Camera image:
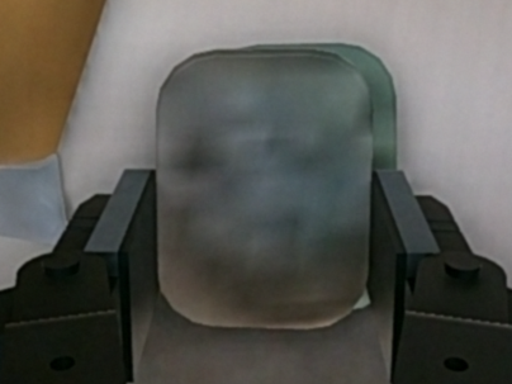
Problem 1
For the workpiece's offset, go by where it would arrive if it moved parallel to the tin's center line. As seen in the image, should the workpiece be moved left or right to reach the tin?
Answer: Right

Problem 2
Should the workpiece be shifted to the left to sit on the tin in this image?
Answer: No

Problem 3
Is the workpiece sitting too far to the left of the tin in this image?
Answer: Yes

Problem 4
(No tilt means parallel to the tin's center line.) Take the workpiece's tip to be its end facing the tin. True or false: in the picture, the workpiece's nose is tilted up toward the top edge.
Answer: True

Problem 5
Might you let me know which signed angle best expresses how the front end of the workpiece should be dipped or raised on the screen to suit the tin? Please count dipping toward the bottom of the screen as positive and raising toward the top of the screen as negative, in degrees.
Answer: +19°

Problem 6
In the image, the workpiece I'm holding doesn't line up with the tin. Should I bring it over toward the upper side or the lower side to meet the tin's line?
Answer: upper

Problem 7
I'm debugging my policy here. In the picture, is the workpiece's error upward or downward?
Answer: Downward
